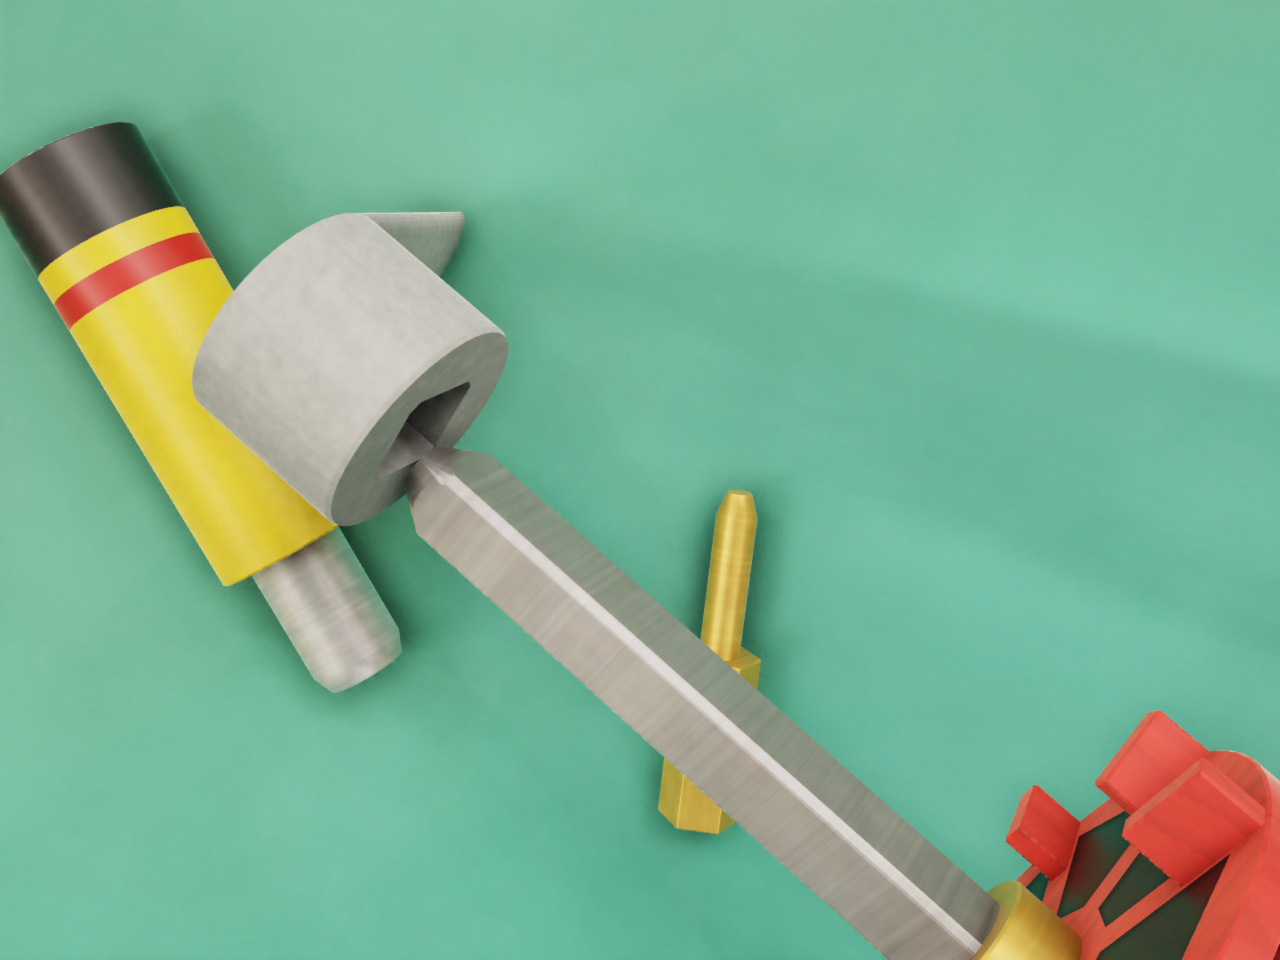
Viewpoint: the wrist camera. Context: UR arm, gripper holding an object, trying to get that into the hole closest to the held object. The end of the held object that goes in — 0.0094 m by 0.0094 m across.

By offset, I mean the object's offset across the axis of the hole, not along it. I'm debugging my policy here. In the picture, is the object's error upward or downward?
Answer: Downward
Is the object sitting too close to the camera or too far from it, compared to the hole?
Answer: Too far
